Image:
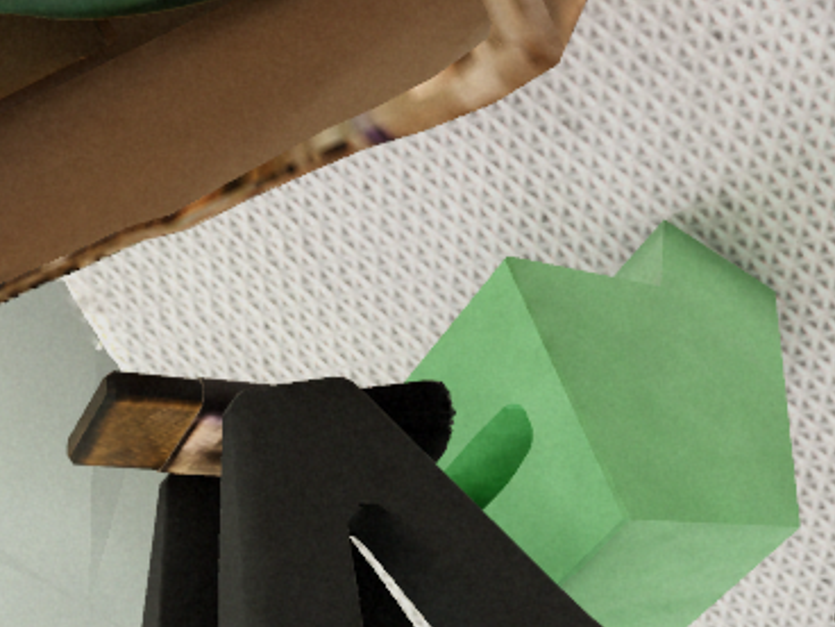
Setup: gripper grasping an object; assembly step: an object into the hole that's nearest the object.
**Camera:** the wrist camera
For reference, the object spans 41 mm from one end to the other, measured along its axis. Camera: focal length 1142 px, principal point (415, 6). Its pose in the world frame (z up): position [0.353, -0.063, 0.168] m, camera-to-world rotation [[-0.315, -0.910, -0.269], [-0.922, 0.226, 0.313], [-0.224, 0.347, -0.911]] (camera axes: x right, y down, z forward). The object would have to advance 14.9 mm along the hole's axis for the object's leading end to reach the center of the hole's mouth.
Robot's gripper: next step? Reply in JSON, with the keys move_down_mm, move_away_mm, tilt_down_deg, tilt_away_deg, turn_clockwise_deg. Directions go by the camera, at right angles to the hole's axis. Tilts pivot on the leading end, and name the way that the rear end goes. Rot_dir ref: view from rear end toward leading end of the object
{"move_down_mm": 2.6, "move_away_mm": 10.4, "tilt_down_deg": 0, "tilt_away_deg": -3, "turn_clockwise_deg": 0}
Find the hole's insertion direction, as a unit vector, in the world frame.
[-0.64, -0.52, -0.57]
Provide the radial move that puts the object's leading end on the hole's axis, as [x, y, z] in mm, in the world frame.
[-4.6, 9.2, -3.2]
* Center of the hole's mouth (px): (478, 473)
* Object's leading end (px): (435, 446)
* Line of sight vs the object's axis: 56°
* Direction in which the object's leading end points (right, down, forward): [0.84, 0.25, 0.49]
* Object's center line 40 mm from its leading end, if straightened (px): (102, 418)
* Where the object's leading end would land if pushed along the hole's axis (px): (534, 454)
